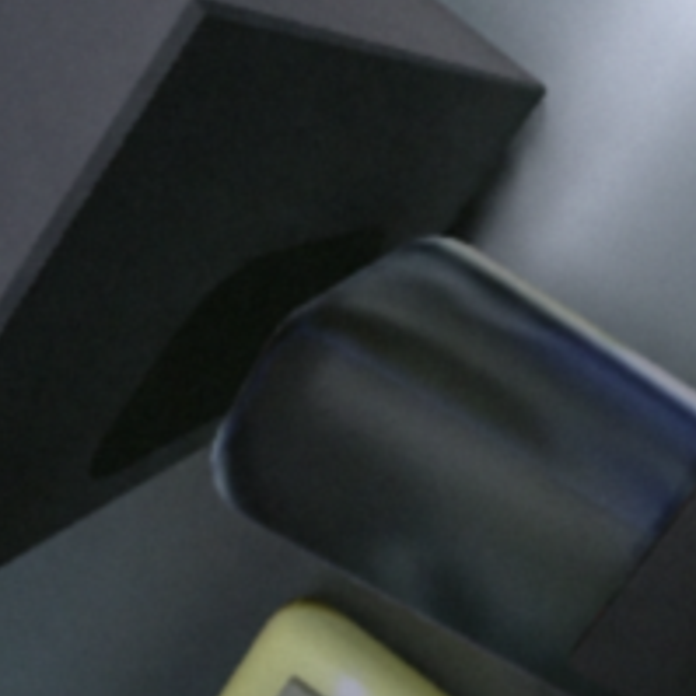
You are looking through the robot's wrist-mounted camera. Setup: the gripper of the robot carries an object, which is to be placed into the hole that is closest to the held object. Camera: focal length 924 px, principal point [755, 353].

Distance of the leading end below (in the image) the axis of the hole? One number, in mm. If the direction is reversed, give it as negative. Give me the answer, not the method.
-3.8
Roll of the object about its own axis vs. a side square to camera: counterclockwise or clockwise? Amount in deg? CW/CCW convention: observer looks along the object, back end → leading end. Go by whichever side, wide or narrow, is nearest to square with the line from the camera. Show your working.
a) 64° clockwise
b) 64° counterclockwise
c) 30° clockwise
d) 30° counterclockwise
Across its leading end, its midline runs from [278, 397] to [352, 263]
Square to the camera, that would run from [261, 405] to [366, 262]
So it's rolled about 30° counterclockwise
So: d
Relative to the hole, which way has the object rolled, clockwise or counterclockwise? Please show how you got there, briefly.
Across its leading end, its midline runs from [278, 397] to [352, 263]
Matched to the hole, that would run from [273, 400] to [357, 261]
So it's rolled about 7° counterclockwise
So: counterclockwise
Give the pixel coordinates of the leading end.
[314, 332]
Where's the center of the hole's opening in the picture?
[261, 335]
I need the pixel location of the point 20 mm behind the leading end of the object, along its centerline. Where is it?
[460, 419]
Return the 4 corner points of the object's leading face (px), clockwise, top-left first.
[270, 312], [412, 228], [345, 346], [187, 467]
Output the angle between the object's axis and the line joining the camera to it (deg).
78
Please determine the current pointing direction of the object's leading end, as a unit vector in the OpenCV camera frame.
[-0.82, -0.54, -0.18]
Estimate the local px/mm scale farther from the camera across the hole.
2.2
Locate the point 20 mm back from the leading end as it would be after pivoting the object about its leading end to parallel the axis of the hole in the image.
[452, 430]
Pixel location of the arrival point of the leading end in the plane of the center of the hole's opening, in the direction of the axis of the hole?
[288, 313]
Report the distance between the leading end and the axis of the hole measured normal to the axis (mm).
4.6
